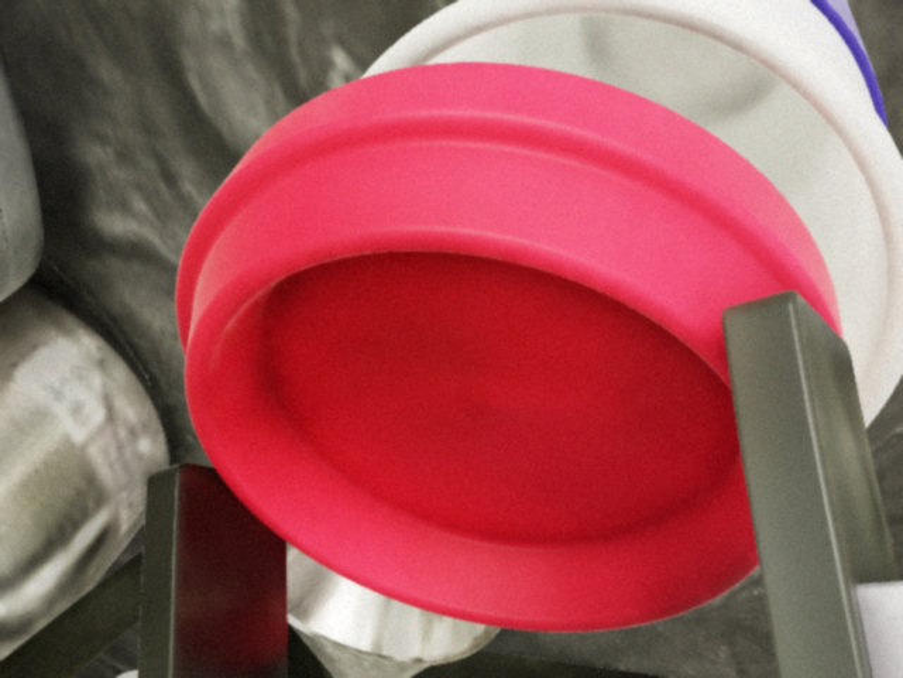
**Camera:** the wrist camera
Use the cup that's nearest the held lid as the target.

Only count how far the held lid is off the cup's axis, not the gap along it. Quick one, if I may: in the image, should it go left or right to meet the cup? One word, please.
right
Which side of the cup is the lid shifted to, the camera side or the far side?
The far side, 7.3 mm.
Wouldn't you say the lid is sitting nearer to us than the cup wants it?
No
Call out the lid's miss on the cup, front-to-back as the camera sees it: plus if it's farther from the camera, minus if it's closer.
+7.3 mm
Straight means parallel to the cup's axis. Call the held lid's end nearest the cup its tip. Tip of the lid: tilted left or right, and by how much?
Left by 7°
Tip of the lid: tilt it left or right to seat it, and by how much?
Right by 7°
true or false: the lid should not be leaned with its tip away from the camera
false
